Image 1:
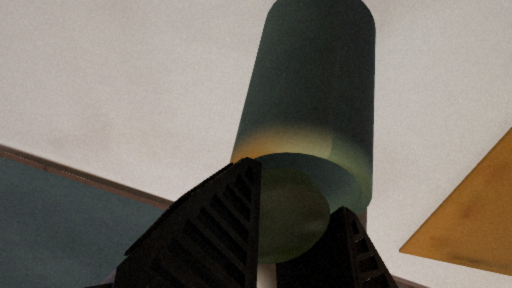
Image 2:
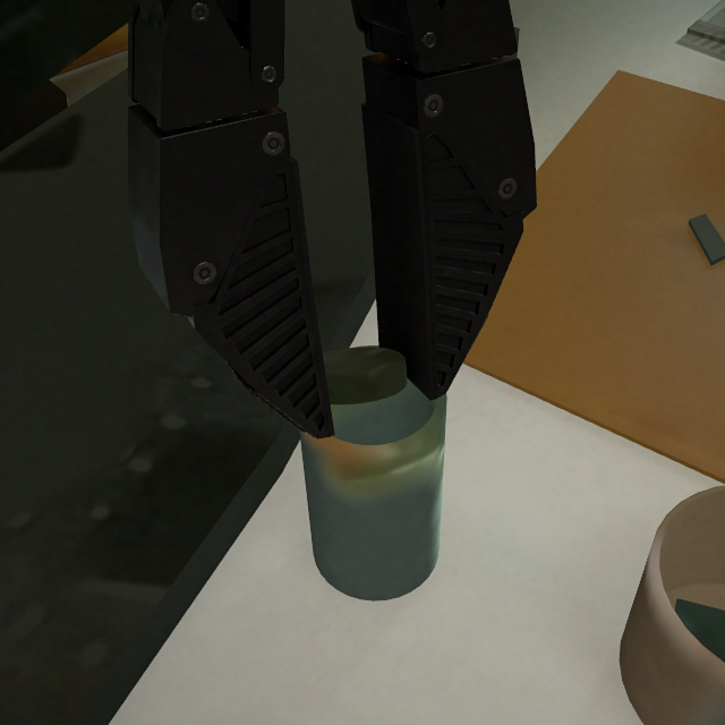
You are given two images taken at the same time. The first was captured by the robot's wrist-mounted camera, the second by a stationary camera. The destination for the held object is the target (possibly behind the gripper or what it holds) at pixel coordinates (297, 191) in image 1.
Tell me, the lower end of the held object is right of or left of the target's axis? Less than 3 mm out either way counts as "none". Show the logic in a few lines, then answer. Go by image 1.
Leading end at (272, 208), target at (297, 191)
Gap along the axis ≈ 7.2 mm
Pushed straight in, it lands at (276, 184)
Its miss has a component of 22.1 px left
Scale that way ≈ 3.86 px/mm
Offset = 22.1 / 3.86 = 5.7 mm
Final answer: Left
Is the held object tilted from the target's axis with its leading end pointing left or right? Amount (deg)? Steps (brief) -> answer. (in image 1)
Leading end at (272, 208)
10 mm back along its center line: (283, 237)
If it were straight, that would be at (265, 244)
The difference has a component of 16.2 px right
At about 4.27 px/mm, that's 16.2 / 4.27 = 3.8 mm
Its tail end leans asin(3.8 / 10) = 22° that way, so its leading end points left
Final answer: 22° left
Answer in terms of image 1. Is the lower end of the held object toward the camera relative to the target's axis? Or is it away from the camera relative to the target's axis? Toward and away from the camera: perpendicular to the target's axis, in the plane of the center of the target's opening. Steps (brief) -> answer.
Image 1: leading end at (272, 208), target at (297, 191)
Image 2: leading end at (354, 388), target at (371, 395)
Let g be the gap along the axis, d the offset away from image 1's camera, and s the offset to the right in image 1
s ≈ -5.7 mm
In image 1 it looks 5.2 mm out along the axis: 0.84 g + 0.54 d + 0.01 s = 5.2
In image 2 it looks -4.2 mm across the axis (right is positive): 0.86 d + 0.51 s = -4.2
Solving: g = 7.2 mm, d = -1.5 mm
Final answer: Toward
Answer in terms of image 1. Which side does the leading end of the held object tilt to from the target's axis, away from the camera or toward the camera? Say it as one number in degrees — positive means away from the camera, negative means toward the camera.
18
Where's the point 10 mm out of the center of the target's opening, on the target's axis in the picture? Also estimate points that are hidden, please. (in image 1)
(292, 225)
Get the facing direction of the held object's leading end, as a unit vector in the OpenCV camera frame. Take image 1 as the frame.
[-0.24, -0.56, 0.79]
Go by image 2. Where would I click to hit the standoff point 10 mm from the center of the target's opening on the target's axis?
(370, 367)
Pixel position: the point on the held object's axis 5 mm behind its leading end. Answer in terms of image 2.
(352, 368)
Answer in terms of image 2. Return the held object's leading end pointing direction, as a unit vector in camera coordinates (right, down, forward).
[0.09, 0.96, 0.27]
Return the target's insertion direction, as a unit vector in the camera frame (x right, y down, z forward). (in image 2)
[0.03, 0.72, 0.69]
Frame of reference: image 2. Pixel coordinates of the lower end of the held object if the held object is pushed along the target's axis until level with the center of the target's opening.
(355, 408)
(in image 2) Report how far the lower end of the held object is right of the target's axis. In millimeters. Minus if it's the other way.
-4.2
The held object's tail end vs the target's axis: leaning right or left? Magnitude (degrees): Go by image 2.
3° left
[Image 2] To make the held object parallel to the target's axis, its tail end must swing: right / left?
Right
